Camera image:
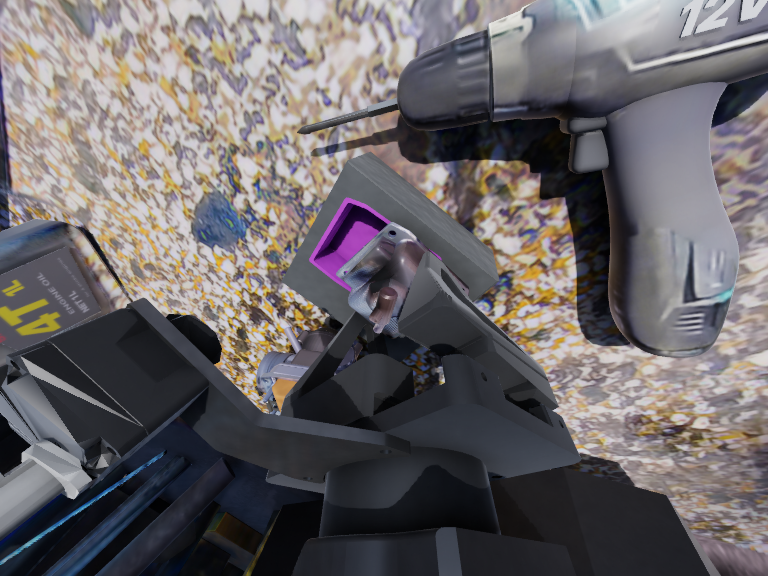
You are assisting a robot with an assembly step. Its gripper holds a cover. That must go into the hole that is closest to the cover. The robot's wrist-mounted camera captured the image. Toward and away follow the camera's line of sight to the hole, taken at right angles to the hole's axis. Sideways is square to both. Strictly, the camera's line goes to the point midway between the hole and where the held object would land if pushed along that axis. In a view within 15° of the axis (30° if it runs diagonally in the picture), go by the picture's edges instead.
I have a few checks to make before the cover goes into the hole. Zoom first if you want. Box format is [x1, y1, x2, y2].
[200, 80, 590, 470]
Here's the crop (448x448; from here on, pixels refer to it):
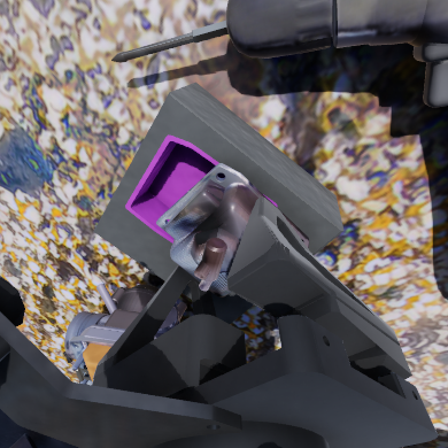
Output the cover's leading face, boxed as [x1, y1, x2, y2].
[156, 153, 312, 287]
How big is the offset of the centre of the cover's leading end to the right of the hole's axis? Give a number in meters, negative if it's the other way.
+0.0239
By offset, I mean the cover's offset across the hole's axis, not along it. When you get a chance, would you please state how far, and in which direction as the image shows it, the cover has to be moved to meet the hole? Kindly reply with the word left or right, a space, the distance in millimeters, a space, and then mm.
left 23.9 mm
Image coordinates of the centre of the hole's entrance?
[197, 208]
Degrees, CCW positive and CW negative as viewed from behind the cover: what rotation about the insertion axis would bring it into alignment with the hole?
10°
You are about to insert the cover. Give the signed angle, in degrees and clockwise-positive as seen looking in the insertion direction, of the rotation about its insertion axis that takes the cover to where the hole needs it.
-10°
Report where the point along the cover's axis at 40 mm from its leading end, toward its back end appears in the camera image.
[222, 275]
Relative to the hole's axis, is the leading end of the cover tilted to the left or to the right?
left
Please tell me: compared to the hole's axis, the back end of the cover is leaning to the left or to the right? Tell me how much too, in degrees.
right, 5°
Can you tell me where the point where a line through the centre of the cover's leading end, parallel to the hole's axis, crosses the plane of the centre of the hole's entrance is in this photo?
[235, 222]
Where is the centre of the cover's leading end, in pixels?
[232, 229]
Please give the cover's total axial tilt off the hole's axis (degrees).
5°
